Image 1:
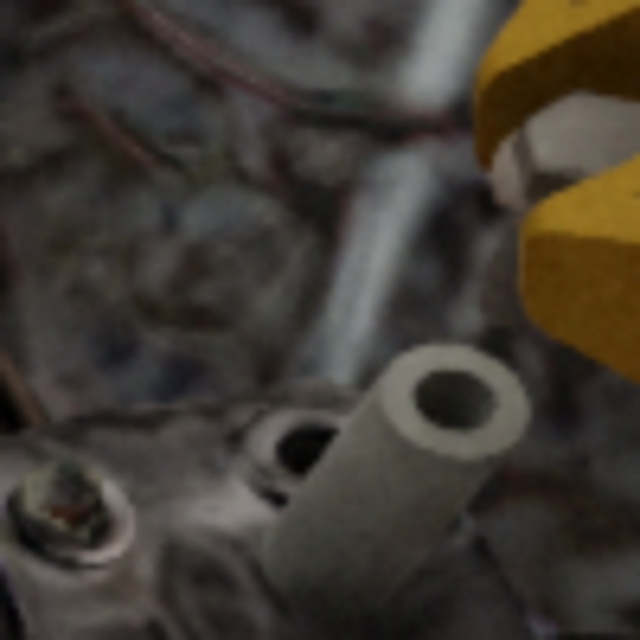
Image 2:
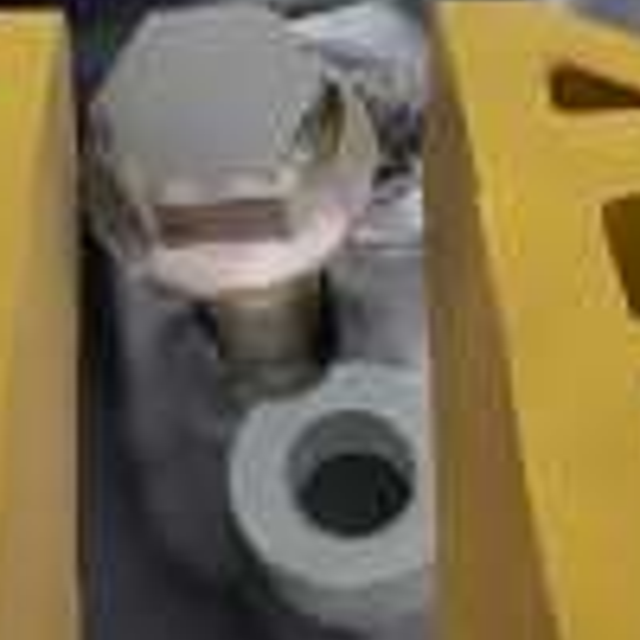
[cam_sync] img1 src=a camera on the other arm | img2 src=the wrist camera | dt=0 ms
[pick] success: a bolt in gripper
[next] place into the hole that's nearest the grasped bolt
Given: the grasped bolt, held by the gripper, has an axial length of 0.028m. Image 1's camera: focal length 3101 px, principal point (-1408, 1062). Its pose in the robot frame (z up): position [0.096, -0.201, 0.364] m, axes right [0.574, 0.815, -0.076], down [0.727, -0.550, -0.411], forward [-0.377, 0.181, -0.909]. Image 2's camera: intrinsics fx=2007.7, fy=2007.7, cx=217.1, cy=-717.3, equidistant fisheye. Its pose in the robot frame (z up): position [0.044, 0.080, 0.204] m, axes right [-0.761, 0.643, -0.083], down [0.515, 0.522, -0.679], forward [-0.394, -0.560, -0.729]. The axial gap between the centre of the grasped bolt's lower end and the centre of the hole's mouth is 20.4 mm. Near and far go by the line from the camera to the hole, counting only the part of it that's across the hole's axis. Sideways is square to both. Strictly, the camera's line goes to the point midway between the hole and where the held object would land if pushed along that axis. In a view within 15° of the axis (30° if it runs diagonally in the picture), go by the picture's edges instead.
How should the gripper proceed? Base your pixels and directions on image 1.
Tilt the bolt's upper end 8.0° right and 8.6° farther from the camera, pivoting on its bottom. Move the bolt 0.11 cm right and 0.50 cm farther from the camera. Then slide it straight in.
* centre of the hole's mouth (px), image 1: (454, 400)
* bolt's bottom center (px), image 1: (514, 305)
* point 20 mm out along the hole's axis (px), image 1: (546, 281)
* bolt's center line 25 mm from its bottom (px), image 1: (585, 148)
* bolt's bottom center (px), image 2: (277, 352)
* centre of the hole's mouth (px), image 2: (350, 473)
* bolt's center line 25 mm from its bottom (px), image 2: (223, 128)
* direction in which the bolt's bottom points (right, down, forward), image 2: [0.12, 0.81, 0.58]
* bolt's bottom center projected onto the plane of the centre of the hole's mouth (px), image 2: (295, 418)
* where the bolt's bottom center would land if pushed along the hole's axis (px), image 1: (422, 424)
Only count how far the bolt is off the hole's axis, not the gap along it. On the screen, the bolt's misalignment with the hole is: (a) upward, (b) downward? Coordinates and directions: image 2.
(a) upward
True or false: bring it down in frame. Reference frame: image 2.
True
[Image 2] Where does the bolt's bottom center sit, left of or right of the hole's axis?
left
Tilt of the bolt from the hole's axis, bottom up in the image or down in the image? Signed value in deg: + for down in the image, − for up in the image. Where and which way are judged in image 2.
11.5
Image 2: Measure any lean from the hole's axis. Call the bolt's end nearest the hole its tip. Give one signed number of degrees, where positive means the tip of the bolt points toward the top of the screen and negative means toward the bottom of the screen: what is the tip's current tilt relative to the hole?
-11.5
